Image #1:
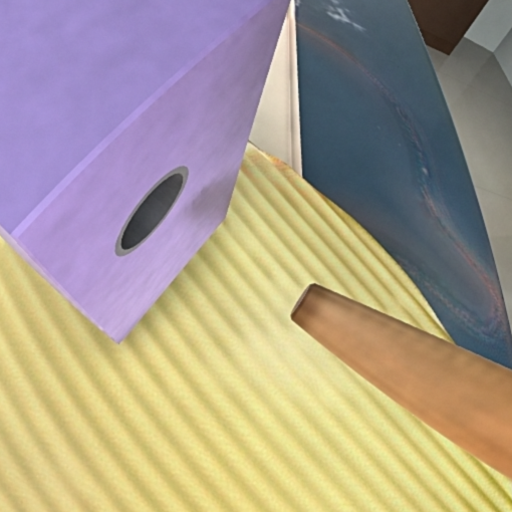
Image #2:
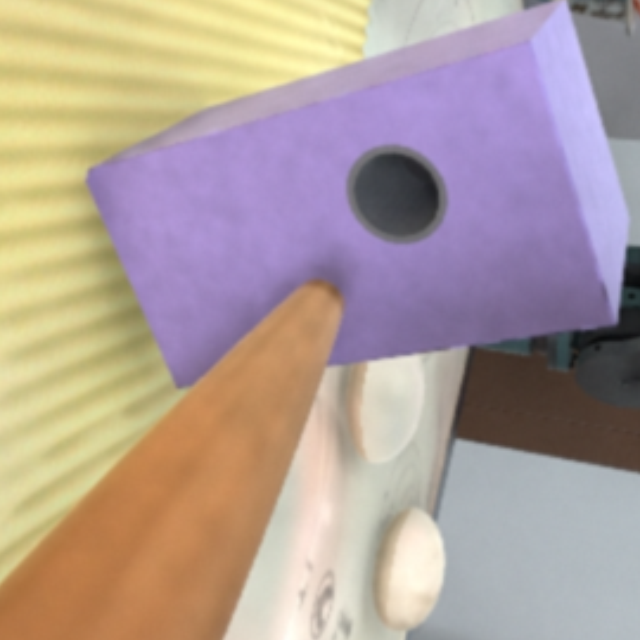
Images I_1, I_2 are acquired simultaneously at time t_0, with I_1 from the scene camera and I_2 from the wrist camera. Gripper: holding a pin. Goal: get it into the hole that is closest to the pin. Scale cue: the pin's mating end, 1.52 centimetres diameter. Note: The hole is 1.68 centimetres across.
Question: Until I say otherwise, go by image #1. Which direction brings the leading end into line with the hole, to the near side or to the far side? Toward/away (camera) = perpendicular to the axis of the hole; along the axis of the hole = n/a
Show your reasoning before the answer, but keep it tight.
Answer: Image #1: leading end at (300, 299), hole at (152, 212)
Image #2: leading end at (322, 299), hole at (396, 195)
Let g be the gap along the axis, d the offset away from image #1's camera, and s the offset downward in image #1
s ≈ -3.6 mm
In image #1 it looks 30.6 mm out along the axis: 0.96 g + 0.27 d + 0.01 s = 30.6
In image #2 it looks 20.1 mm out along the axis: 0.47 g + 0.85 d - 0.25 s = 20.1
Solving: g = 30.3 mm, d = 5.9 mm
=> Near side
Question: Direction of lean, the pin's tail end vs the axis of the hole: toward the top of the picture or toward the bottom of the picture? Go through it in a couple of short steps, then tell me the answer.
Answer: Leading end at (300, 299)
30 mm back along its center line: (431, 378)
If it were straight, that would be at (425, 388)
The difference has a component of 12.1 px toward the top of the picture
At about 5.22 px/mm, that's 12.1 / 5.22 = 2.3 mm
Its tail end leans asin(2.3 / 30) = 4° that way, so its leading end points toward the bottom of the picture
=> Up
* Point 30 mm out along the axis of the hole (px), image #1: (290, 317)
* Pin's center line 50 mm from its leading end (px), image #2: (155, 557)
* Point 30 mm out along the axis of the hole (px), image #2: (337, 264)
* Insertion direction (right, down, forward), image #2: [0.31, -0.32, 0.90]
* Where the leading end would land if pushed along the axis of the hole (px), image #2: (382, 224)
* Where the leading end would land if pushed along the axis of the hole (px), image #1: (171, 201)
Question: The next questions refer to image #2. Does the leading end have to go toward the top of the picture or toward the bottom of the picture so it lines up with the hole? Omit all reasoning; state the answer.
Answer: Up
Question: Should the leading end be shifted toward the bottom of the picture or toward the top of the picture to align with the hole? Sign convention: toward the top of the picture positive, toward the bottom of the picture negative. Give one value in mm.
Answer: +6.4
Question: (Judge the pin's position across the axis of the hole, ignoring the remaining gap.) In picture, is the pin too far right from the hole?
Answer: No
